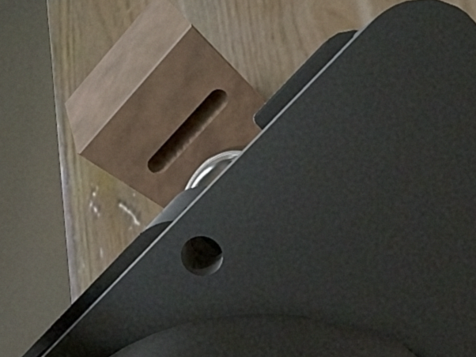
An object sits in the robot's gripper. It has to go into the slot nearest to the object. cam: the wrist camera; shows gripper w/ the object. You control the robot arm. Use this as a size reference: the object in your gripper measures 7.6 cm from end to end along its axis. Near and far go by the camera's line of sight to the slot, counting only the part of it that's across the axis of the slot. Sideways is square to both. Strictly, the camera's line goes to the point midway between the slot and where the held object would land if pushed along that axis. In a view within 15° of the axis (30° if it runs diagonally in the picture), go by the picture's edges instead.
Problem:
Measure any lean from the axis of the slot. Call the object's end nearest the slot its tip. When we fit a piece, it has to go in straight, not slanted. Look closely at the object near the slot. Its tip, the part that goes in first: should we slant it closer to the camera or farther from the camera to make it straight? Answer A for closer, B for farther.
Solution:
B
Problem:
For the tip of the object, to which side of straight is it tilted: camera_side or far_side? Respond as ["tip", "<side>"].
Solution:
["tip", "camera_side"]
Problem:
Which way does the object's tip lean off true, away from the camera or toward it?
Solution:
Toward
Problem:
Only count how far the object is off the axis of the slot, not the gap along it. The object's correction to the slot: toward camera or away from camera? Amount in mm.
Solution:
Toward camera, 4.3 mm.
